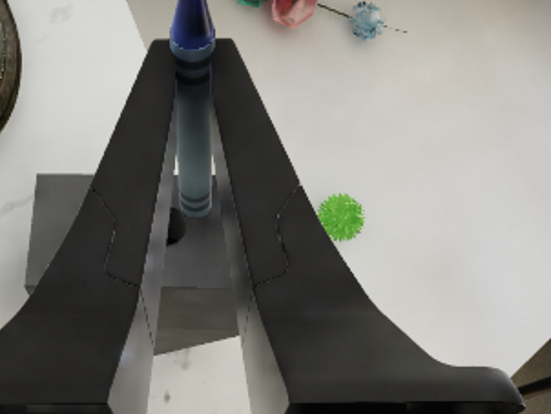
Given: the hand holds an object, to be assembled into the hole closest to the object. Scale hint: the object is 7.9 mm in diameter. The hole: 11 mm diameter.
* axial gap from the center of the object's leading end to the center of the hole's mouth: 5.2 mm

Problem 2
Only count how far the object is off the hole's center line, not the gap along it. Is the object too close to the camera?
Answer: No.

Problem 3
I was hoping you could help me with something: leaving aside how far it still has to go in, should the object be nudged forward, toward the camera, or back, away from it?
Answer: forward
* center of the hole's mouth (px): (165, 225)
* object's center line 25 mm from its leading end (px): (194, 159)
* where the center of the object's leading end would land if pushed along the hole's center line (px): (195, 215)
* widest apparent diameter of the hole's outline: 44 px
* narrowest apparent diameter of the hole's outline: 40 px

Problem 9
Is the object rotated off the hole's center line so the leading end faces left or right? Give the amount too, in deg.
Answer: 0°
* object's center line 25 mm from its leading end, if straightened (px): (194, 160)
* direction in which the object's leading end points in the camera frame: [0.04, 0.45, 0.89]
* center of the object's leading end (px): (195, 207)
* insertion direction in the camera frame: [0.04, 0.45, 0.89]
